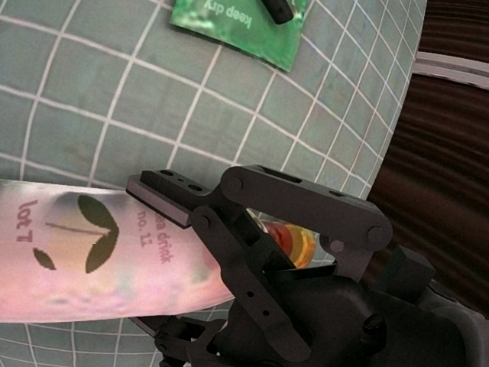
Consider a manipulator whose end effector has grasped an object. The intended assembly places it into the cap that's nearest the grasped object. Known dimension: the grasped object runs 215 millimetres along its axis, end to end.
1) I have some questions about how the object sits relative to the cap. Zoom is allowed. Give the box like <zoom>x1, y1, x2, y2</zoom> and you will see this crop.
<zoom>150, 80, 410, 340</zoom>
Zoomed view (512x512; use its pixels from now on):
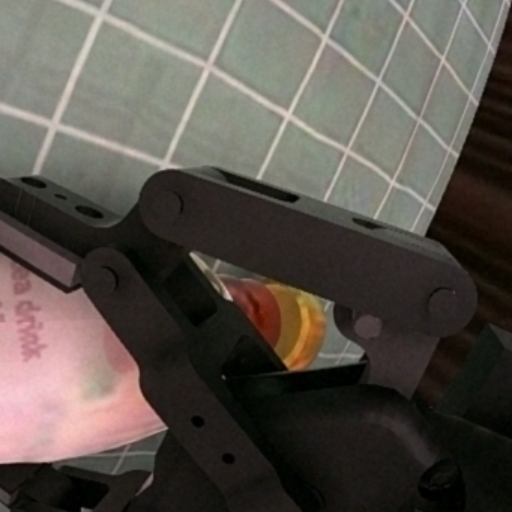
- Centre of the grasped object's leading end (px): x=246, y=321
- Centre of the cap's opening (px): x=266, y=325
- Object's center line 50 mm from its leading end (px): x=150, y=332
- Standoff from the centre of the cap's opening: 13.4 mm
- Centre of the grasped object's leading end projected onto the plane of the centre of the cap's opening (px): x=267, y=326
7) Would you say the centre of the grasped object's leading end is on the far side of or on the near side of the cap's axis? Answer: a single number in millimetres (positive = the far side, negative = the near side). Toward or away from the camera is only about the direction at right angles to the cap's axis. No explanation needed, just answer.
-0.3
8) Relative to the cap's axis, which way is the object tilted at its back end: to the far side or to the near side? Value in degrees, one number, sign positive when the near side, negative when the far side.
+5
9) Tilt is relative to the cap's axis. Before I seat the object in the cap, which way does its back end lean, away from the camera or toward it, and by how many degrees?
Toward the camera, by 5 degrees.
